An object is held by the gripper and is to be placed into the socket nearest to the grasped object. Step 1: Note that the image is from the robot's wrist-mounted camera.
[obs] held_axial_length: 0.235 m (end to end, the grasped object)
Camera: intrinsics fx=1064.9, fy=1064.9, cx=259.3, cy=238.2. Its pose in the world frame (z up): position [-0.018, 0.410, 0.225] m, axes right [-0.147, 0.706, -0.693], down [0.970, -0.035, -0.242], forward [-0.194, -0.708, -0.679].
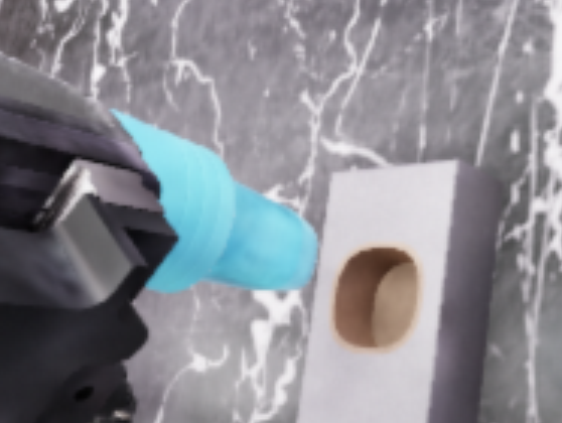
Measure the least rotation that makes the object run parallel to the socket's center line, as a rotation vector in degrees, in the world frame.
[1, 0, 0]
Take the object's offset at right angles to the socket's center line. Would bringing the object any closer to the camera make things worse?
No
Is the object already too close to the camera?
No
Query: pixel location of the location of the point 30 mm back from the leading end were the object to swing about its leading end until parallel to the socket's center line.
[203, 226]
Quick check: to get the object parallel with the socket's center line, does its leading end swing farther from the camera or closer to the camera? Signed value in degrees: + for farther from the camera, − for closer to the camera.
-1
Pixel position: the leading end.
[296, 258]
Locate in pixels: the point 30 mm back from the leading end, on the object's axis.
[204, 227]
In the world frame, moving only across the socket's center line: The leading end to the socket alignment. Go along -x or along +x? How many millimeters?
+x, 3.8 mm
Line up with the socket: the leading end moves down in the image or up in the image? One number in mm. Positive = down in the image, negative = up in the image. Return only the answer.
+2.9
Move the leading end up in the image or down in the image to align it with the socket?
Down
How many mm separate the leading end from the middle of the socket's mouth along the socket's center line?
26.6 mm
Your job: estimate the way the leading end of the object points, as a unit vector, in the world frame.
[0.00, -0.01, -1.00]
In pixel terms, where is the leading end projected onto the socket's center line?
[304, 273]
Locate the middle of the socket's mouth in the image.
[374, 297]
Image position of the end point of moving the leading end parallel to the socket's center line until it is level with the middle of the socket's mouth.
[366, 282]
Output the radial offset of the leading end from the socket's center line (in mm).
5.1 mm
